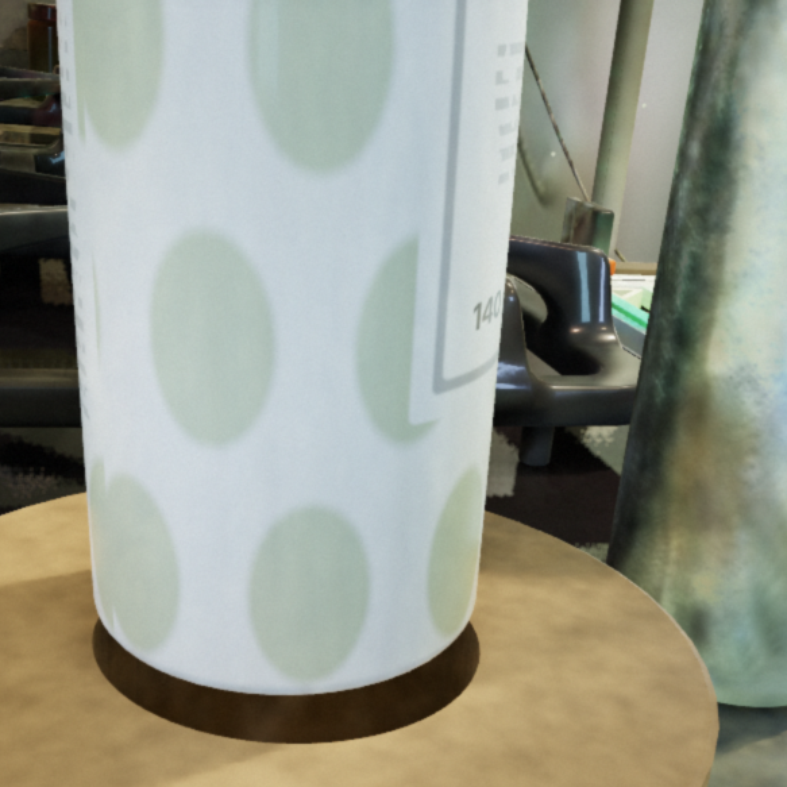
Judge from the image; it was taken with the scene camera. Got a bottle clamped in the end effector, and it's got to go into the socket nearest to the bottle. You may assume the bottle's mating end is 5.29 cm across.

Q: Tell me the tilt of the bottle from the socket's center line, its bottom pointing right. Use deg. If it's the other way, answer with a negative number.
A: +2
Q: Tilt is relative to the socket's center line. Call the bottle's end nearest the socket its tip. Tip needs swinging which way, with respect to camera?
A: Toward the camera.
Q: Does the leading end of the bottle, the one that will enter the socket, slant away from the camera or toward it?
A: away
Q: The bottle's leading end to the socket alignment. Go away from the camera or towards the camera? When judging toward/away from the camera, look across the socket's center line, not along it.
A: Towards
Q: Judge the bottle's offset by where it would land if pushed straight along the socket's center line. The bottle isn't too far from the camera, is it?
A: Yes, it is.
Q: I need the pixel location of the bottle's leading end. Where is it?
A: [289, 597]
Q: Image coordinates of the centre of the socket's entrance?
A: [291, 633]
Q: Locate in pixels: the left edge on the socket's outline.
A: [94, 625]
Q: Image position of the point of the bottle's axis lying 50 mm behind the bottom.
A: [293, 245]
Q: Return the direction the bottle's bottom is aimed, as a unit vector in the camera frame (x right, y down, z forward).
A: [-0.07, 0.90, 0.44]
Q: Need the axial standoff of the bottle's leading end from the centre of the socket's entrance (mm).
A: 4 mm
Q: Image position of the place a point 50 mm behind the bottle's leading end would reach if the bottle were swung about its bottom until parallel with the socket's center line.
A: [308, 242]
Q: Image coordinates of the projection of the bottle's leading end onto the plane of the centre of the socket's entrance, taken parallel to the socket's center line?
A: [287, 622]
